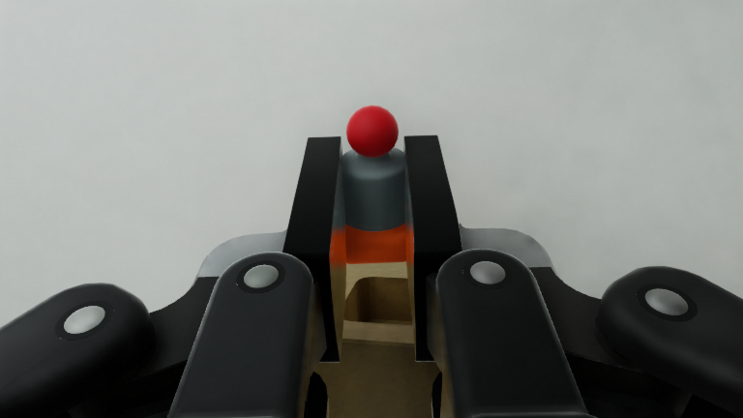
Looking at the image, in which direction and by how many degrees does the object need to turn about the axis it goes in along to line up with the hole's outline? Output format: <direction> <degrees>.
clockwise 12
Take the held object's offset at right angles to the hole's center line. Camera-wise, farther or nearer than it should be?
Nearer
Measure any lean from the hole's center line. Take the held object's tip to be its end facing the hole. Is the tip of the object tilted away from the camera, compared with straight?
Yes
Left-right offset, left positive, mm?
3.7 mm
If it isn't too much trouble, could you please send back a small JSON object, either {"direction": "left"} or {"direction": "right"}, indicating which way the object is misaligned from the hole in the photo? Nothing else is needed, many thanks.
{"direction": "left"}
